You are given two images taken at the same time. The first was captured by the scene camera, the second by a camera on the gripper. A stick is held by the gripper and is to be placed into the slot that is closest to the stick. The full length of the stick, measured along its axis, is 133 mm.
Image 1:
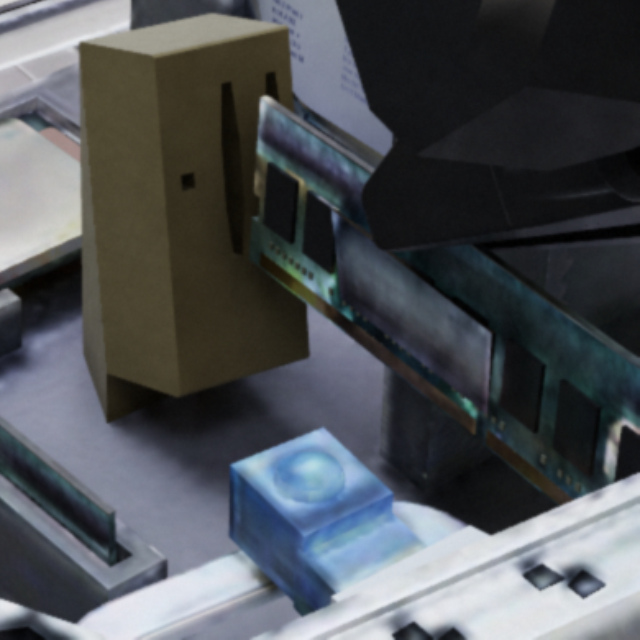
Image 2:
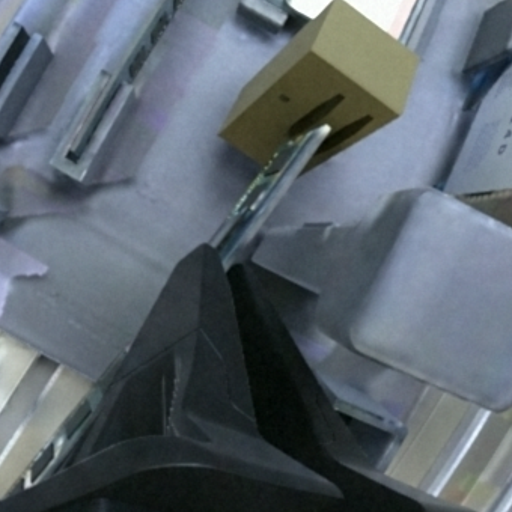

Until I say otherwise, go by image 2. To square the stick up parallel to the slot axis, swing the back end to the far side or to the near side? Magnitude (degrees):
9° to the near side

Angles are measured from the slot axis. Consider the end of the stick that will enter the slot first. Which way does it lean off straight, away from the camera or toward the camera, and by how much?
Toward the camera, 9°

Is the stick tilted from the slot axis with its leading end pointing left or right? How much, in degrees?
12° right

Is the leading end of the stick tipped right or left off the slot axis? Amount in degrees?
12° right
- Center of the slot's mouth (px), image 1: (232, 170)
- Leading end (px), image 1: (258, 178)
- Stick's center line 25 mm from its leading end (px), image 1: (333, 235)
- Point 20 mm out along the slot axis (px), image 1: (305, 187)
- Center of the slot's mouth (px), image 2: (312, 117)
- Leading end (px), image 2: (303, 137)
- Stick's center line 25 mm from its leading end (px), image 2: (250, 207)
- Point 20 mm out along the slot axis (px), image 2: (286, 174)
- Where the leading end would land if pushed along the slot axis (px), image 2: (311, 118)
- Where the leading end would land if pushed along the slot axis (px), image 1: (233, 172)

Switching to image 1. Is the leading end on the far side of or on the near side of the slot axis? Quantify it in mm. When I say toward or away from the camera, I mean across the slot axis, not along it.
0 mm
